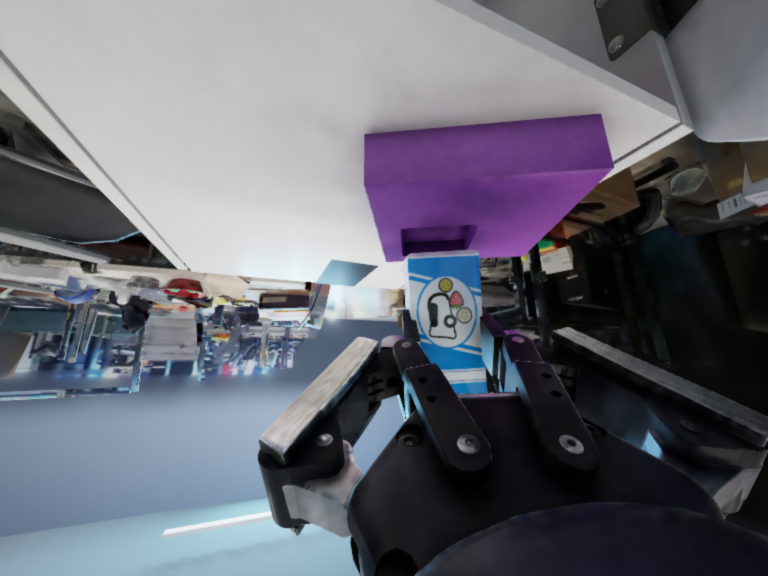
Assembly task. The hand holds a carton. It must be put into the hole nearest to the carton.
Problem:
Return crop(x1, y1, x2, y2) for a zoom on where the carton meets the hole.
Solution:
crop(370, 200, 590, 420)
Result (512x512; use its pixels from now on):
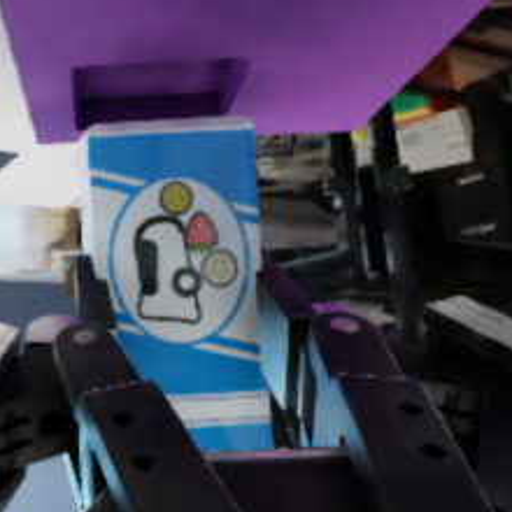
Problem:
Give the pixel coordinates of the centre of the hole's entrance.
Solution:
(154, 99)
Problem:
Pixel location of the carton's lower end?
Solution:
(155, 128)
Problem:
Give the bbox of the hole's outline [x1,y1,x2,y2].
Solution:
[68, 56, 255, 132]
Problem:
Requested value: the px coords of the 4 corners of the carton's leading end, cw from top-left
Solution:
(88, 123), (254, 113), (208, 131), (76, 139)
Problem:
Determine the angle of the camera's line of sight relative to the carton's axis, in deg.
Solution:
85°
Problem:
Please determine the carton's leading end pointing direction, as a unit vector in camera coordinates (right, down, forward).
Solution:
[-0.06, -1.00, -0.01]
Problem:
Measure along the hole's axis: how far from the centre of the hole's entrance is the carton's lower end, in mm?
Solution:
7.8 mm
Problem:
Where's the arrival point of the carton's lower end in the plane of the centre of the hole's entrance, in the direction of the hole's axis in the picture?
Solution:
(153, 99)
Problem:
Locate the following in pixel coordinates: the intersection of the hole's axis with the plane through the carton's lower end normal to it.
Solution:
(155, 127)
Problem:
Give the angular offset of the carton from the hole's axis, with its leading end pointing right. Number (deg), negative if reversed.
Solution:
0
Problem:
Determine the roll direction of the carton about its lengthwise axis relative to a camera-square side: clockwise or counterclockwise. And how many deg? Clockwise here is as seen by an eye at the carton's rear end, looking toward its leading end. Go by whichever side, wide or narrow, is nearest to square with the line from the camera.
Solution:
clockwise, 11°
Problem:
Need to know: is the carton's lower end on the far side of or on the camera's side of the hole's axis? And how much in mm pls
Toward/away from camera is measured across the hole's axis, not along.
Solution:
far side, 0.3 mm
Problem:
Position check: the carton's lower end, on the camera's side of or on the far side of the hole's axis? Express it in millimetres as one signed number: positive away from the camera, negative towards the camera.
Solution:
0.3
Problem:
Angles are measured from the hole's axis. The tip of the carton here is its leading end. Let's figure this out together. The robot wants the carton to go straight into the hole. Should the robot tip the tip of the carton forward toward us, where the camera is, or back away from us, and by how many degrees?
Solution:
Back away from us, 15 degrees.
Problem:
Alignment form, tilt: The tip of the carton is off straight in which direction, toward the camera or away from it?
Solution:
The tip is off straight by 15° toward the camera.
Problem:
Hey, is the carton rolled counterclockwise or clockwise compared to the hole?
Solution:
clockwise
